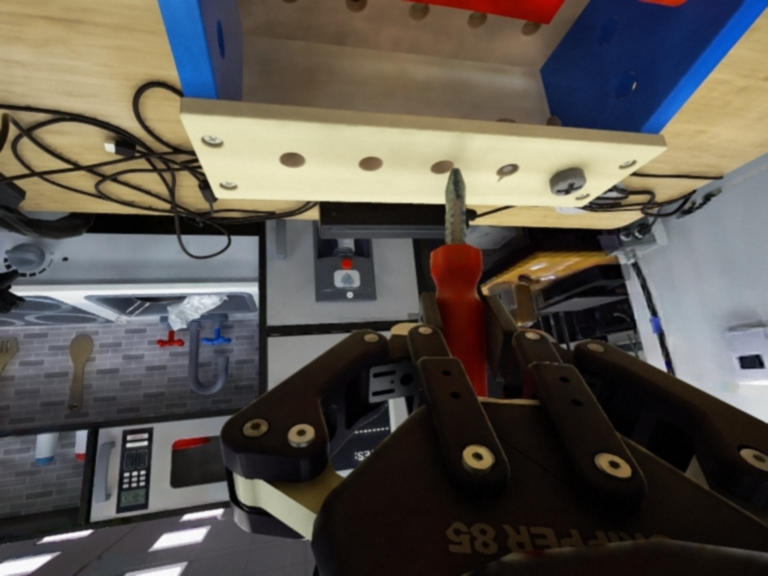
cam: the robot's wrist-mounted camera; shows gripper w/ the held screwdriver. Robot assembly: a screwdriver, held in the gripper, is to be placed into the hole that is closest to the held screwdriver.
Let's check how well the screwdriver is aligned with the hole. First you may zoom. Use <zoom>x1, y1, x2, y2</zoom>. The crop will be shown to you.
<zoom>410, 130, 510, 230</zoom>
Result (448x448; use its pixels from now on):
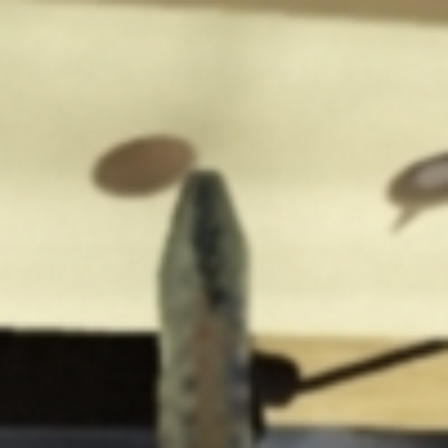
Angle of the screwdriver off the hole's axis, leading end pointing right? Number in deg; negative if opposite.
+6.8
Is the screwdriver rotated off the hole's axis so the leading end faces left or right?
Right
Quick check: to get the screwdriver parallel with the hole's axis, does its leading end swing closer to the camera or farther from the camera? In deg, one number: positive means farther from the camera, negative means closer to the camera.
-8.5
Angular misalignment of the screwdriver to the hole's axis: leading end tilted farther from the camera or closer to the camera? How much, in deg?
Farther, 8.5 degrees
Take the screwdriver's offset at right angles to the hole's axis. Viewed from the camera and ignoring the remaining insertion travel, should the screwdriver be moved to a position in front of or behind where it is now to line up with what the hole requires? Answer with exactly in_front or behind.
behind
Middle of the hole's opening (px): [144, 168]
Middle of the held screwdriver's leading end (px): [203, 178]
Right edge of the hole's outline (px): [194, 157]
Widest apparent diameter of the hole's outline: 100 px
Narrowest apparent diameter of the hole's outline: 54 px
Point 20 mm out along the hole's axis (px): [166, 313]
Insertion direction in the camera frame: [-0.09, -0.96, 0.26]
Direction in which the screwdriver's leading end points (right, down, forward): [0.07, -0.93, 0.37]
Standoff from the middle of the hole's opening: 4.1 mm
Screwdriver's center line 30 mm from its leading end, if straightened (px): [238, 404]
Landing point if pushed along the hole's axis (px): [198, 148]
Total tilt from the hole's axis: 10.9 degrees
